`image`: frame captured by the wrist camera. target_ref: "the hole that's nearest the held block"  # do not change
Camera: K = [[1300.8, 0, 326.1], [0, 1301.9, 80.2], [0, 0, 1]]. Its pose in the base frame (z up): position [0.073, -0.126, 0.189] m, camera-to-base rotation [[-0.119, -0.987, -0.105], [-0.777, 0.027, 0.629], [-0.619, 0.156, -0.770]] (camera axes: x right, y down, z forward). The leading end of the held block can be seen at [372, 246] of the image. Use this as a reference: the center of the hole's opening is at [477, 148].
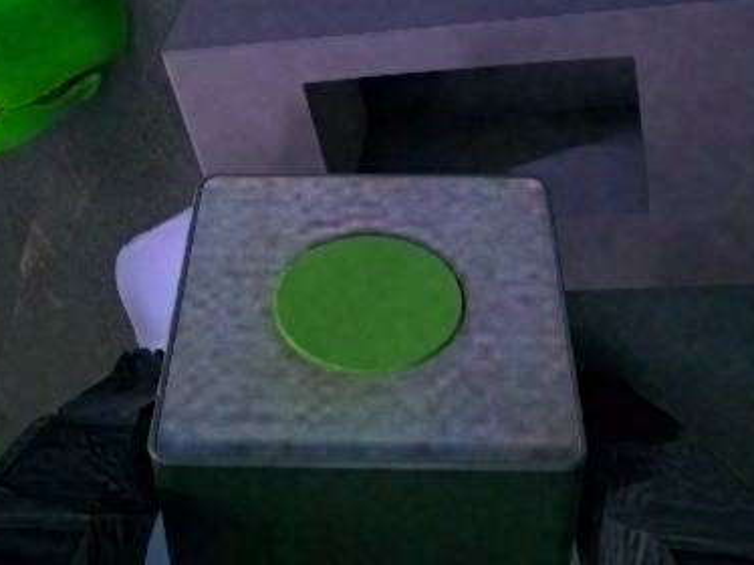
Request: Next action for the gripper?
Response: Swing the held block's back end 7.5 degrees to the left, pivoting on its leading end. Twist it 11.0 degrees anticlockwise, as seen from its back end. Move the held block 10.1 mm to the right and 1.2 mm nearer to the camera. Then guide it straight in.
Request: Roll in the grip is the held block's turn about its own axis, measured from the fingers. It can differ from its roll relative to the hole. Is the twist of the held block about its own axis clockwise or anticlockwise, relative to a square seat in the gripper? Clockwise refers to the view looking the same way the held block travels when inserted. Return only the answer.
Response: anticlockwise
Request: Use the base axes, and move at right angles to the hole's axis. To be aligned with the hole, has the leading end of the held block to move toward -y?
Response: yes
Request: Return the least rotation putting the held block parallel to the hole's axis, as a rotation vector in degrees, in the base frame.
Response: [-7, 3, -3]
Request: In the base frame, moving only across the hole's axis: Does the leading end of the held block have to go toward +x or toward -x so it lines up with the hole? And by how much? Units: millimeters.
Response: -x, 1.8 mm
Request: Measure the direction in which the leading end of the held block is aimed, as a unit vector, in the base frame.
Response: [0.49, 0.46, -0.74]
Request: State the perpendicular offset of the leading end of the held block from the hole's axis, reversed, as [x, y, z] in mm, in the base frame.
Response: [-1.8, -8.8, -4.8]
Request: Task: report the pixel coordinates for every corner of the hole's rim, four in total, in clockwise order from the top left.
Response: [301, 81], [633, 54], [651, 213], [343, 229]
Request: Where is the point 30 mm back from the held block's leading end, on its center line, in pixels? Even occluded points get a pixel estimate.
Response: [368, 467]
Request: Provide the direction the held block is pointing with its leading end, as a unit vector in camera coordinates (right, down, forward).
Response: [0.04, -0.58, 0.81]
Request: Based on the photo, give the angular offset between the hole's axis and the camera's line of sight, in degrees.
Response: 38.8 degrees
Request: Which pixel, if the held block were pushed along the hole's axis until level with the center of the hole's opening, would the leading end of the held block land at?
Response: [395, 141]
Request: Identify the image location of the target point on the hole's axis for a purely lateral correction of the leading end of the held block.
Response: [463, 255]
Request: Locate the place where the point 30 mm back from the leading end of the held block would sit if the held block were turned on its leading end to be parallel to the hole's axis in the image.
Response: [326, 464]
